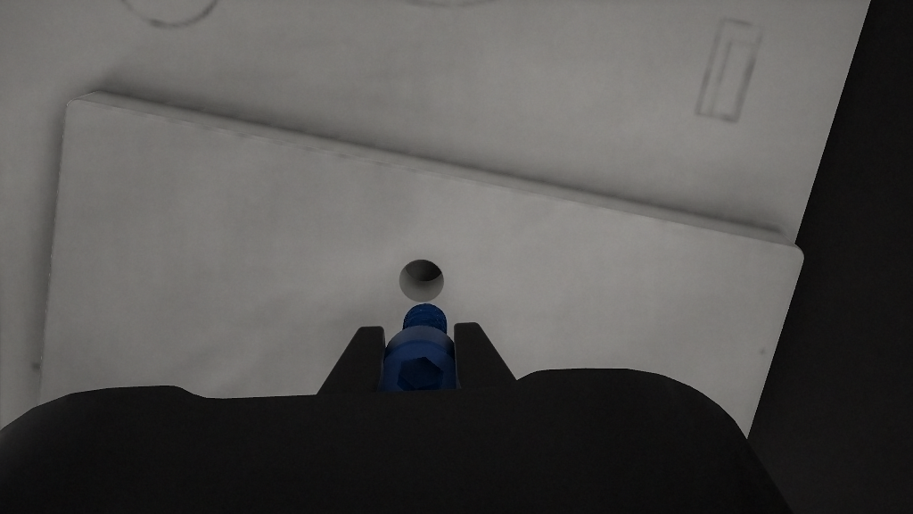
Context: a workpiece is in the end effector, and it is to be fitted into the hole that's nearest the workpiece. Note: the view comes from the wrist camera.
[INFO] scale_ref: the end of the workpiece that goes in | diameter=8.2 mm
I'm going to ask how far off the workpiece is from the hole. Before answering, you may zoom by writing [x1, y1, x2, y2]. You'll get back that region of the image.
[330, 210, 540, 420]
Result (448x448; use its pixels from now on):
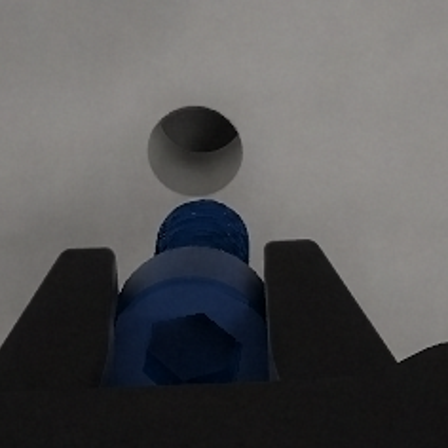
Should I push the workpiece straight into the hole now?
Not yet. Swing the workpiece's rear end 2 degrees to the far side, pivoting on its leading end. Move the workpiece 2 mm left and 2 mm to the near side. Then push it straight in.
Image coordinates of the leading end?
x=203, y=241
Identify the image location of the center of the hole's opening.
x=195, y=152
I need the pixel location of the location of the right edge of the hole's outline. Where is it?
x=241, y=158
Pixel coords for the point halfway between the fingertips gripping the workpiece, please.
x=176, y=293
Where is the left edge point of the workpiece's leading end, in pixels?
x=157, y=235
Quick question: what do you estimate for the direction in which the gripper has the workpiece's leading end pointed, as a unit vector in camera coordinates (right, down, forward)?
[0.00, -0.24, 0.97]
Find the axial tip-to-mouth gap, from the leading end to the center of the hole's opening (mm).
18
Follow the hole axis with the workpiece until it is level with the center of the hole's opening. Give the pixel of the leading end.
x=211, y=177
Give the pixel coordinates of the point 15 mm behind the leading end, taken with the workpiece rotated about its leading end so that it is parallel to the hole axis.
x=195, y=304
